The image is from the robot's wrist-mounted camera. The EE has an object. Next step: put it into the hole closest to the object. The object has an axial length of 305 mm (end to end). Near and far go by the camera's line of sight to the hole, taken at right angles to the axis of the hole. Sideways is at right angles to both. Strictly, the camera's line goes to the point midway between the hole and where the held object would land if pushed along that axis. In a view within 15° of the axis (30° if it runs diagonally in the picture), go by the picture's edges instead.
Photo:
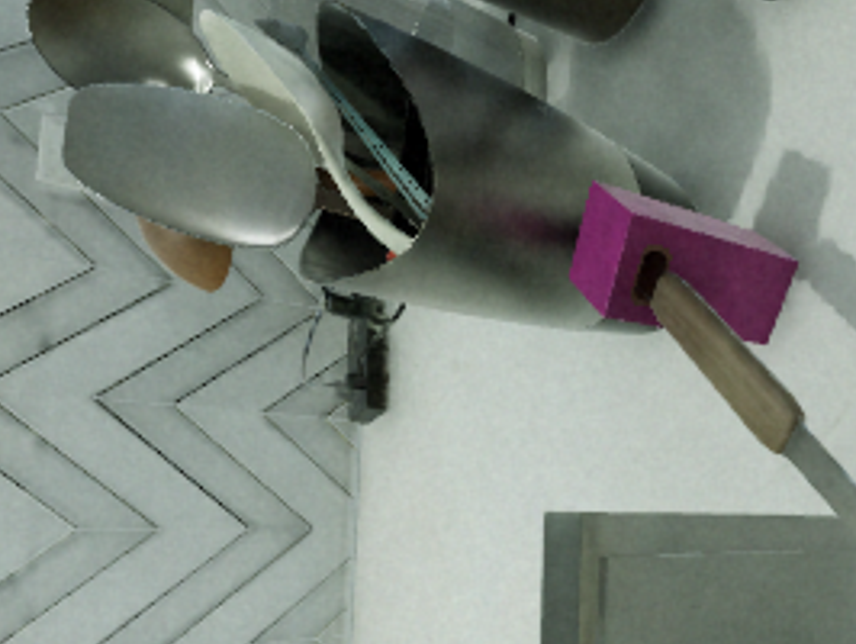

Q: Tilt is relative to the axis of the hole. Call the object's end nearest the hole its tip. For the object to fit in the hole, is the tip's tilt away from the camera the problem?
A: No
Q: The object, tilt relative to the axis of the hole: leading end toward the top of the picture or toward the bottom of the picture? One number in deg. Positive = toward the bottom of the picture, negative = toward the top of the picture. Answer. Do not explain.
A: -3.1
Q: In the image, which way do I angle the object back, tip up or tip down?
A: Tip down
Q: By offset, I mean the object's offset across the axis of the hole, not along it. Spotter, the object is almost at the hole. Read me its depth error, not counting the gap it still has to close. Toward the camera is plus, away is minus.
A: -4.7 mm
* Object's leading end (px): (661, 289)
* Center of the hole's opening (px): (650, 276)
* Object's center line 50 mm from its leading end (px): (722, 356)
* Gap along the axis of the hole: 3.8 mm
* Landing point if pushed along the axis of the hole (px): (657, 285)
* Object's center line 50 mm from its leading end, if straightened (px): (722, 345)
